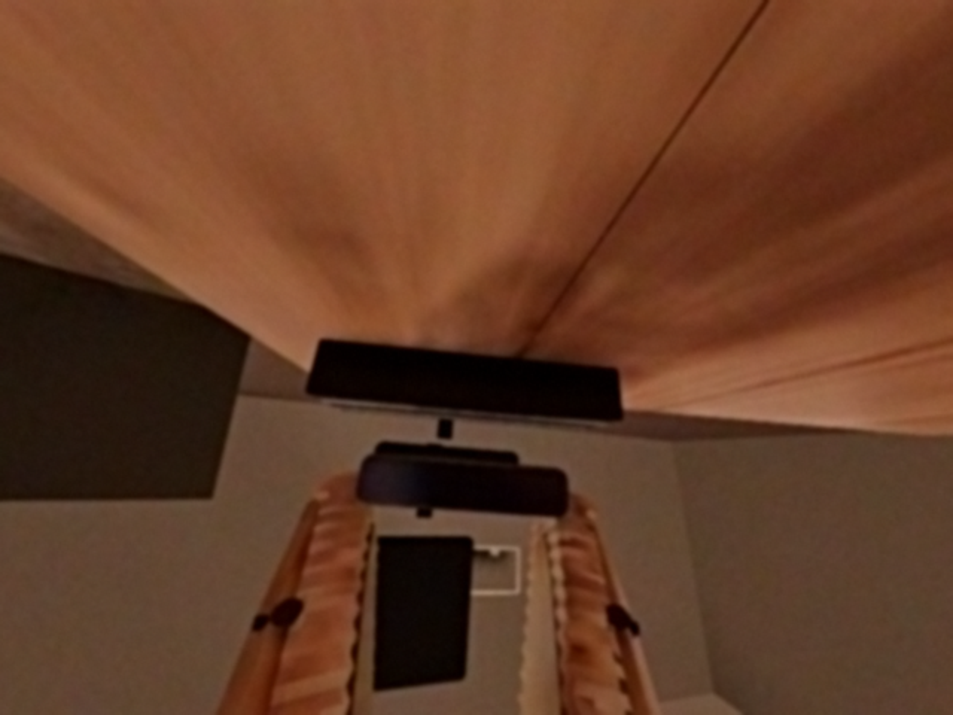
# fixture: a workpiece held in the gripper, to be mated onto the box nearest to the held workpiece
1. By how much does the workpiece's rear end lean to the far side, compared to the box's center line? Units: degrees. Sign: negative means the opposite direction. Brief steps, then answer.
If it were straight, the workpiece would be seen about 90° from end-on
It's seen about 89° from end-on
Its rear end leans 90 - 89 = 1° to the near side, so its leading end points to the far side
So: -1
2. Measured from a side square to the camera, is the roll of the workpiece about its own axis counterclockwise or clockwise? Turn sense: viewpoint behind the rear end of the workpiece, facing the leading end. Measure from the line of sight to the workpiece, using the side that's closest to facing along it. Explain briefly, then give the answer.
Across its leading end, its midline runs from x=379, y=454 to x=543, y=467
Square to the camera, that would run from x=381, y=454 to x=545, y=467
So it's rolled about 5° clockwise
So: clockwise
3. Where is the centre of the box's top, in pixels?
x=467, y=416
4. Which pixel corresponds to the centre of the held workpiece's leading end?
x=463, y=461
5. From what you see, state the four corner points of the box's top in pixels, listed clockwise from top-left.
x=303, y=394, x=624, y=421, x=578, y=431, x=341, y=412
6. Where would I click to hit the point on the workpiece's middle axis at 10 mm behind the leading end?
x=461, y=484
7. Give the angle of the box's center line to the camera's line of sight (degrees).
82
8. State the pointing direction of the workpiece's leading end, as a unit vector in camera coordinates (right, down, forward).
[0.07, -0.93, 0.37]
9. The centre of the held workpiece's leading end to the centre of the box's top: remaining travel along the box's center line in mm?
25.5 mm
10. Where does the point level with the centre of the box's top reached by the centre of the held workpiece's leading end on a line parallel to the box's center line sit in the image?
x=467, y=407
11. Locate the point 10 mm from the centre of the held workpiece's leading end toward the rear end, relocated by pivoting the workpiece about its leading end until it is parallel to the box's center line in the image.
x=461, y=484
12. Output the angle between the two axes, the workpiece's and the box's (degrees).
1
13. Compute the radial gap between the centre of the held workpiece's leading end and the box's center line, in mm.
30.5
